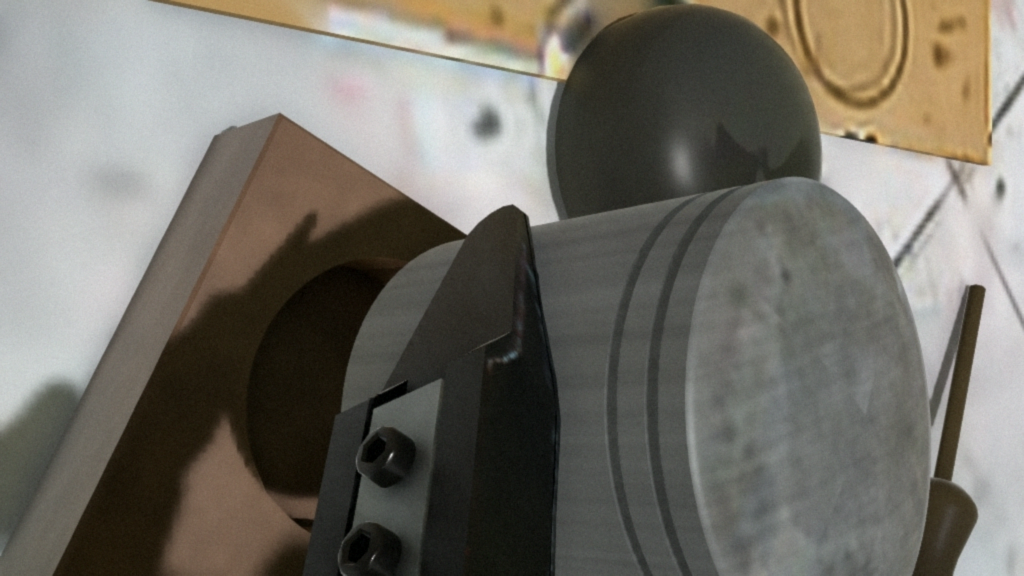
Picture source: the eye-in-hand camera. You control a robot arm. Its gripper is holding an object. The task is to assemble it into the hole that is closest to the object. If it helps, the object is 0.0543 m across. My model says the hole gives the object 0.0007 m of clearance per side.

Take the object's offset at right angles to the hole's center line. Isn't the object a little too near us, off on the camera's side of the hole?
Yes

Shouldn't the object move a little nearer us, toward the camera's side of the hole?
No

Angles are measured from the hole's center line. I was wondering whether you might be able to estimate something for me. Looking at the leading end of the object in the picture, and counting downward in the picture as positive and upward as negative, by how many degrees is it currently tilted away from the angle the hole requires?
+6.0°

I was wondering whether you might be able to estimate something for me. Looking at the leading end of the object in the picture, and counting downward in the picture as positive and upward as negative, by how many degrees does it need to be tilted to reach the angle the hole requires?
-6.0°

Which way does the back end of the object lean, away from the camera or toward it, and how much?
Away from the camera, 7.9 degrees.

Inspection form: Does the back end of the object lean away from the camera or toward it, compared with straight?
The back end leans 7.9° away from the camera.

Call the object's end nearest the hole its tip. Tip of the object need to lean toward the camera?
No
